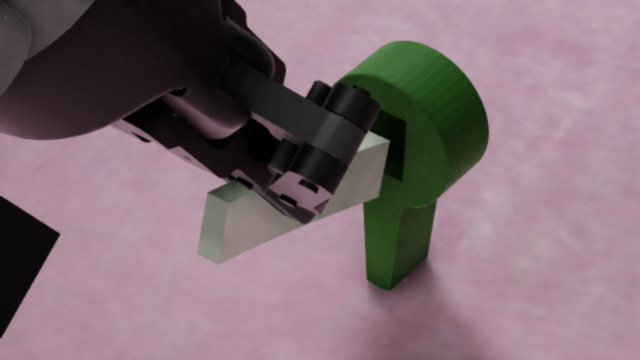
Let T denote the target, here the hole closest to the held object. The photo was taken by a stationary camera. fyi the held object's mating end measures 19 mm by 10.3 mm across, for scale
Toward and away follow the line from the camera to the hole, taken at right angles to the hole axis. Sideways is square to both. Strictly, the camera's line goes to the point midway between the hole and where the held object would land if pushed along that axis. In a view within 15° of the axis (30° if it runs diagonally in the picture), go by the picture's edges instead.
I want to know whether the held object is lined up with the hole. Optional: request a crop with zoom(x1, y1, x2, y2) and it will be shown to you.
zoom(150, 0, 490, 340)
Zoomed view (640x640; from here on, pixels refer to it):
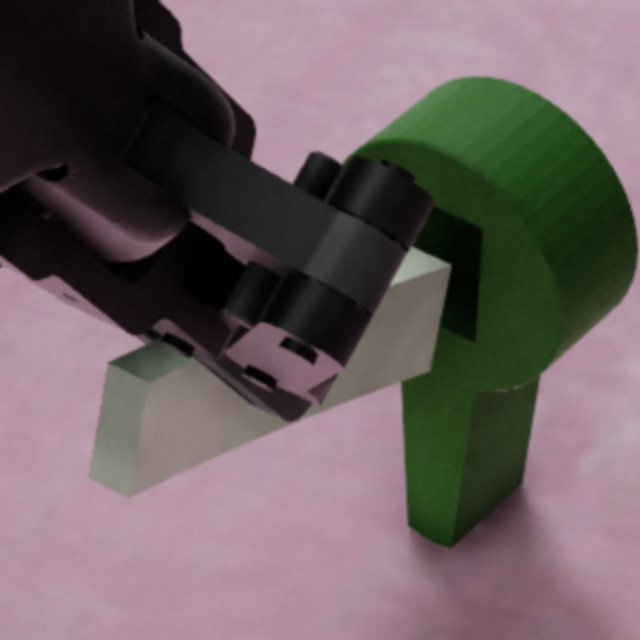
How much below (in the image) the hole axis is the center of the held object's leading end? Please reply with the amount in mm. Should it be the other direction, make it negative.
2
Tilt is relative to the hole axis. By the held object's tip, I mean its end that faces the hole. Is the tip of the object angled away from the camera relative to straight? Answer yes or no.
yes
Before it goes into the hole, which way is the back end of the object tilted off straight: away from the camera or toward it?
The back end is tilted 14° toward the camera.
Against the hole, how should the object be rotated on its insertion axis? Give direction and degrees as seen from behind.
Clockwise 2°
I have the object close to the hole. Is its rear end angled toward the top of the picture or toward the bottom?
Top
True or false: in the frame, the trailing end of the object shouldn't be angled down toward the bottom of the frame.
False
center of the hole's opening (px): (440, 268)
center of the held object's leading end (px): (416, 307)
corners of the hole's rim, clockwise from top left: (405, 192), (482, 228), (475, 343), (400, 306)
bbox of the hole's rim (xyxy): [400, 192, 482, 343]
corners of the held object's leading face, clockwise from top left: (402, 242), (451, 264), (429, 371), (381, 348)
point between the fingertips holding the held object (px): (257, 324)
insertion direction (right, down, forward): [0.61, -0.50, 0.62]
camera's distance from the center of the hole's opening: 62.3 cm
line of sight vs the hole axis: 50°
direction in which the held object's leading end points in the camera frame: [0.59, -0.24, 0.77]
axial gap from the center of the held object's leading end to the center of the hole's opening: 9 mm
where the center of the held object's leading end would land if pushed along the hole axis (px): (448, 280)
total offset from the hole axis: 2 mm
